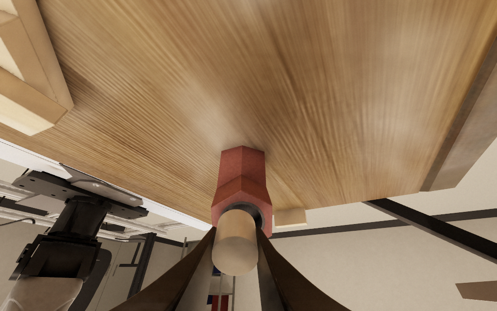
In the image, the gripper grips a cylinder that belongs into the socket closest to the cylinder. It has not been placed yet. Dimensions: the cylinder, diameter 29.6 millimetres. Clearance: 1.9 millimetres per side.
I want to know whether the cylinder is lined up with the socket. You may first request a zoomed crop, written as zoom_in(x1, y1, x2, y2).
zoom_in(200, 160, 300, 260)
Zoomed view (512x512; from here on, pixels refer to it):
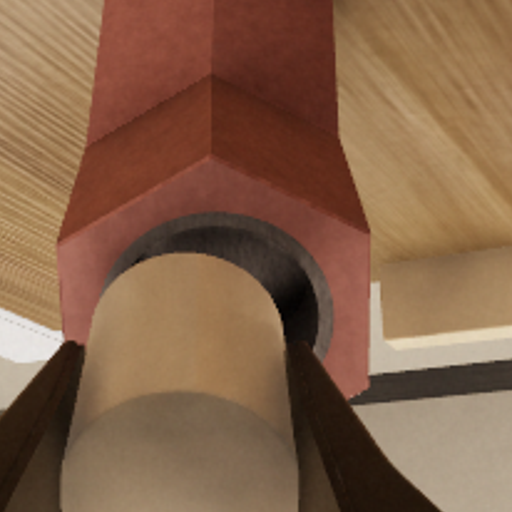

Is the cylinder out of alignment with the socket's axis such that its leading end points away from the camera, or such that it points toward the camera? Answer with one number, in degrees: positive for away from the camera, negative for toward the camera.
0

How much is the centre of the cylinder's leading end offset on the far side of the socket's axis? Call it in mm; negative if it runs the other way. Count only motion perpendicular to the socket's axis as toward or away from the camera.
-1.9

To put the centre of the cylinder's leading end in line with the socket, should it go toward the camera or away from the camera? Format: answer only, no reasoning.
away
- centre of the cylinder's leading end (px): [187, 338]
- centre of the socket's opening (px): [216, 320]
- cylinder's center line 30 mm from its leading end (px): [179, 493]
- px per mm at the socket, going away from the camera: 5.5
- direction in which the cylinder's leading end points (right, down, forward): [-0.03, -0.25, 0.97]
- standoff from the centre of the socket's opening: 7.2 mm
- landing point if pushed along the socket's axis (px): [188, 310]
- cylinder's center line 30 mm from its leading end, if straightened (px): [181, 492]
